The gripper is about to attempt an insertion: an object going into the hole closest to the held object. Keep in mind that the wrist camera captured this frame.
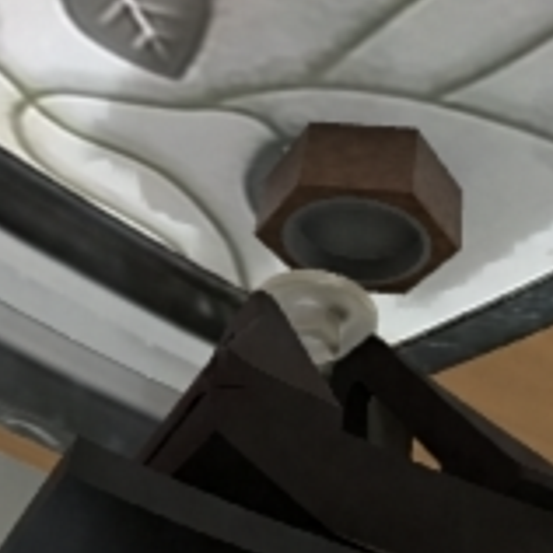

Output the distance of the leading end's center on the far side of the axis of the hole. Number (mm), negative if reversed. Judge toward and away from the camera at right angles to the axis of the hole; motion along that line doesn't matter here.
12.3
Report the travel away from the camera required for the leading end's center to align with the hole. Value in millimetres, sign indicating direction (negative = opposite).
-12.3
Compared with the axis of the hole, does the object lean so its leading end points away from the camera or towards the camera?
Away
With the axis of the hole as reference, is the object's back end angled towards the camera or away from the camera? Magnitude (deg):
Towards, 9°
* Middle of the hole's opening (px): (356, 244)
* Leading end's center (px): (315, 310)
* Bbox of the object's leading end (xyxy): [253, 266, 378, 348]
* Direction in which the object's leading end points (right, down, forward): [0.14, -0.54, 0.83]
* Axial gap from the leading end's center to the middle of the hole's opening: 11.8 mm
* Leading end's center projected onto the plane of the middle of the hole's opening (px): (321, 269)
